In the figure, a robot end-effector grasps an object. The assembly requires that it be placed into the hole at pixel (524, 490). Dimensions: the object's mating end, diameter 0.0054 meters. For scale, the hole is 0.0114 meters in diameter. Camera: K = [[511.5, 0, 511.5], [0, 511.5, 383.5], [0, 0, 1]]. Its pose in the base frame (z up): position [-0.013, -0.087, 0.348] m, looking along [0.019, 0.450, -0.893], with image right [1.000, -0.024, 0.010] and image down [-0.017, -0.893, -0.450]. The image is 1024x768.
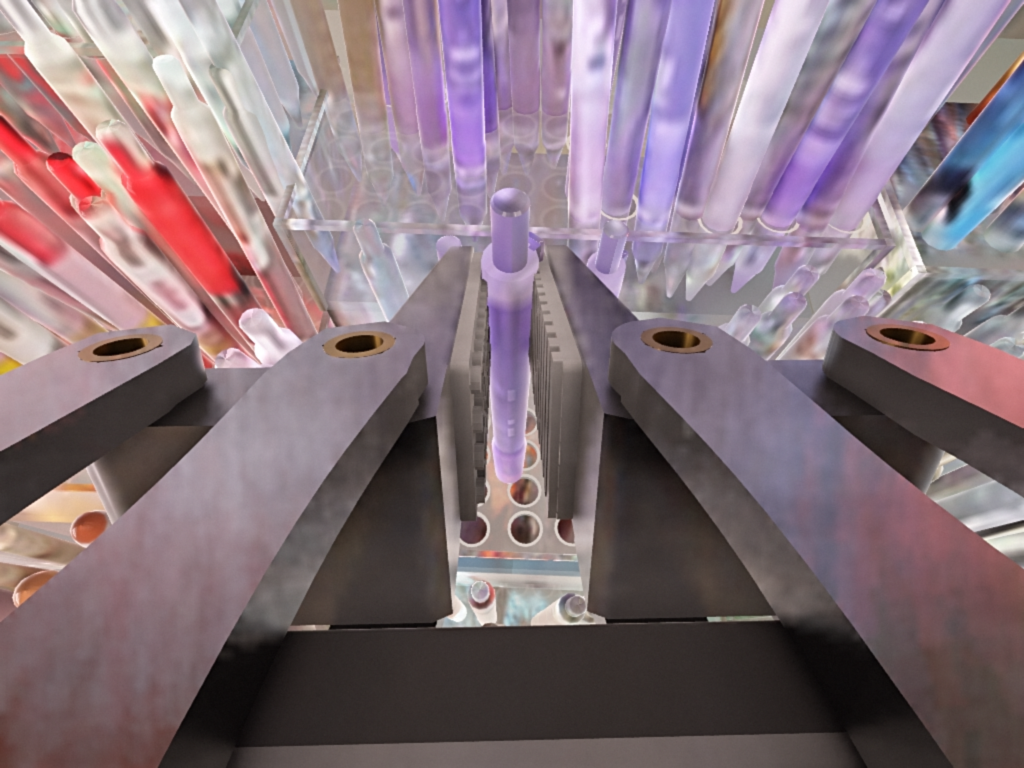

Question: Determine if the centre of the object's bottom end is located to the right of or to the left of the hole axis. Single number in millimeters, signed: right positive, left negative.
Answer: -6.4

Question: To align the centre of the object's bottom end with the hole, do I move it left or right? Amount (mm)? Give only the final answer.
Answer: 6.4 mm right

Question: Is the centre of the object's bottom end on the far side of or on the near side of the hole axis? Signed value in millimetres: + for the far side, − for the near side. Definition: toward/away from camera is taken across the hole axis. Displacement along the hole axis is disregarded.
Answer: 2.4

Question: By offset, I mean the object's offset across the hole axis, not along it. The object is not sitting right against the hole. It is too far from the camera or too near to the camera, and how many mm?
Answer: Too far from the camera, by 2.4 mm.

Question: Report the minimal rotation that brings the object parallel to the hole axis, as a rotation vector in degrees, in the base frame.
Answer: [0, 0, 0]

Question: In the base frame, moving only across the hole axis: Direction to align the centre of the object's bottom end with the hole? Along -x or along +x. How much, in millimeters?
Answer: 6.1 mm +x

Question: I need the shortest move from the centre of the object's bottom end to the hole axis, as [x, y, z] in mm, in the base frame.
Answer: [6.1, -3.0, 0.0]

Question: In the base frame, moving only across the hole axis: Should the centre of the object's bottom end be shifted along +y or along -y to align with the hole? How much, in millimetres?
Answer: 3.0 mm -y
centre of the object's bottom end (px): (509, 482)
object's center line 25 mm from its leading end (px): (509, 462)
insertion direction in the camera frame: [-0.01, 0.45, 0.89]
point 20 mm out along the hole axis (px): (526, 476)
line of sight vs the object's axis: 16°
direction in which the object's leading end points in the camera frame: [-0.01, 0.46, 0.89]
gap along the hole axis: 1.7 mm
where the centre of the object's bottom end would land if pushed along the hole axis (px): (509, 483)
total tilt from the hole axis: 0°
